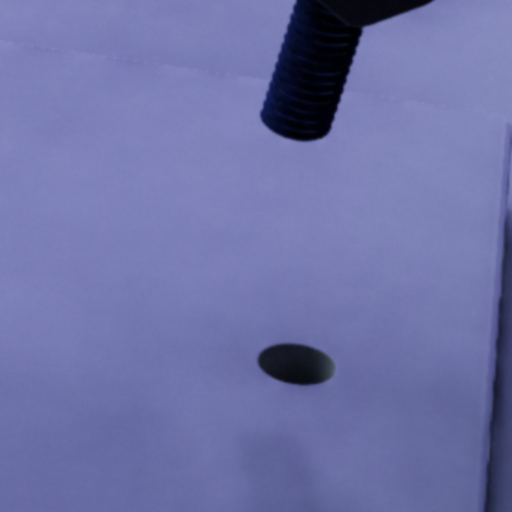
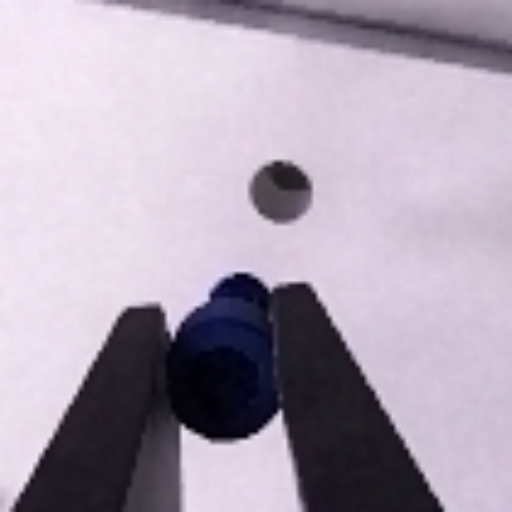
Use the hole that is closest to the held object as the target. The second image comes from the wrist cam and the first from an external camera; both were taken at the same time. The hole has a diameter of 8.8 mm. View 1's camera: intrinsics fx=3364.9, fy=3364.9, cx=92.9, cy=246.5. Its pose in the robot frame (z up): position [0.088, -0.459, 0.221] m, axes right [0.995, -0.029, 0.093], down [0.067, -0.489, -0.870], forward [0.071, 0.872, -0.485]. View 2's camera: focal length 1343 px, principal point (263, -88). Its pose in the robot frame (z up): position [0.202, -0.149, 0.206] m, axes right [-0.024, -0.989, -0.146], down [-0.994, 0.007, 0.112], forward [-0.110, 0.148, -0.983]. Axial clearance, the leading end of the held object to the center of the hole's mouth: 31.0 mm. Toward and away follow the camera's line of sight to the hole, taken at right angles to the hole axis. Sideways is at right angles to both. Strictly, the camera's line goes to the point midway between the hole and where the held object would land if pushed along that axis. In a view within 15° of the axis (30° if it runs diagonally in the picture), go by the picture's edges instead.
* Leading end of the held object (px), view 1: (295, 122)
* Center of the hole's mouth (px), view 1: (297, 363)
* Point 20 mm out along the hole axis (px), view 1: (318, 214)
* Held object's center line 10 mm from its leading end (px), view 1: (318, 49)
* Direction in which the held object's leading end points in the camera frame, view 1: [-0.23, 0.80, 0.56]
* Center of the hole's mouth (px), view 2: (281, 192)
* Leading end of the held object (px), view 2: (240, 305)
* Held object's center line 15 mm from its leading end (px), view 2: (232, 341)
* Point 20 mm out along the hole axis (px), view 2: (260, 241)
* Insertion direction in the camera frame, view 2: [0.15, -0.11, 0.98]
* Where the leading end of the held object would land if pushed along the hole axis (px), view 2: (275, 219)
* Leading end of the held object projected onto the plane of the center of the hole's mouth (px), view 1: (262, 357)
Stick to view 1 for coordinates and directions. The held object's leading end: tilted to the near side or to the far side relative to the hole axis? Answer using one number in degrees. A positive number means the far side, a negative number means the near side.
5
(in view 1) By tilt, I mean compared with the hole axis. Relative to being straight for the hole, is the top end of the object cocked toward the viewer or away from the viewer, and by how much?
Toward the viewer, 5°
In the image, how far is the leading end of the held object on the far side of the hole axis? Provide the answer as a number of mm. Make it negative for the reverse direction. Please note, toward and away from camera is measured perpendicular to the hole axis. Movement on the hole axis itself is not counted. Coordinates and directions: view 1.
0.3
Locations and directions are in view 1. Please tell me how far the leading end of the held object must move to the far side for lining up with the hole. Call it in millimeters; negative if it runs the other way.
-0.3
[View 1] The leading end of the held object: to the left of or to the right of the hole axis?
Left
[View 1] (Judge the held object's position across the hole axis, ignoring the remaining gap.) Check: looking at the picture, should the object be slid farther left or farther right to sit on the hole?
Farther right
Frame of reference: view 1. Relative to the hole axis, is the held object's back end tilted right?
Yes
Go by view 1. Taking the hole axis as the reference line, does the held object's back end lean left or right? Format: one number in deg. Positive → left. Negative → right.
-8
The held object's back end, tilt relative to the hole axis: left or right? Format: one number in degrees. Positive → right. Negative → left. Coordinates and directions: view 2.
3
